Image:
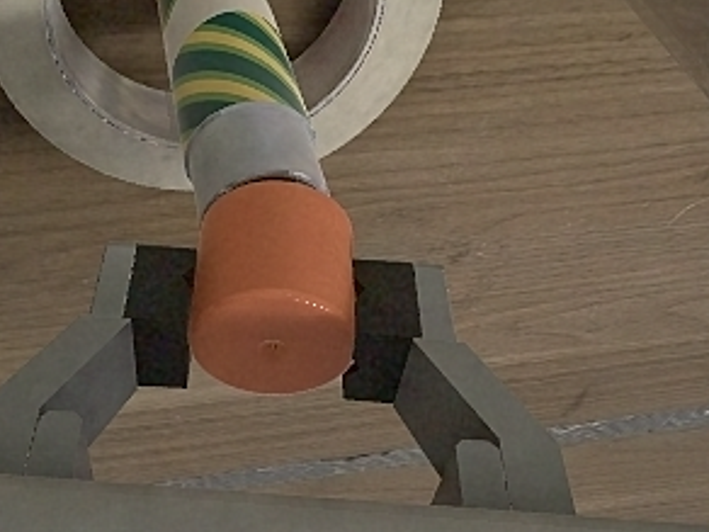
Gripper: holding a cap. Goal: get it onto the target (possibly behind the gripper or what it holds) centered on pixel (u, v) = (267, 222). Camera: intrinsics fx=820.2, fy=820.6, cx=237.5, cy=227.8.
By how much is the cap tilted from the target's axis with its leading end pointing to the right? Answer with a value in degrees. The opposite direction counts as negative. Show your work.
Leading end at (276, 236)
20 mm back along its center line: (273, 327)
If it were straight, that would be at (299, 326)
The difference has a component of 26.0 px to the left
At about 6.34 px/mm, that's 26.0 / 6.34 = 4.1 mm
Its rear end leans asin(4.1 / 20) = 12° that way, so its leading end points to the right
Answer: 12
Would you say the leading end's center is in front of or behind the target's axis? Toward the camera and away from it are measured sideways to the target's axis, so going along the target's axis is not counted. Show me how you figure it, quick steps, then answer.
Leading end at (276, 236), target at (267, 222)
Gap along the axis ≈ 5.2 mm
Pushed straight on, it lands at (270, 216)
Its miss has a component of 5.5 px toward the viewer
Scale that way ≈ 3.89 px/mm
Offset = 5.5 / 3.89 = 1.4 mm
Answer: in front
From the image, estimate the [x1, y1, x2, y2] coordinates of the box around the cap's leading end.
[201, 180, 352, 286]
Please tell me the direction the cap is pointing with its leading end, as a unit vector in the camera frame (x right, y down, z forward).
[0.06, -0.71, 0.70]
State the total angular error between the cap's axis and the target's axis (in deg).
12°
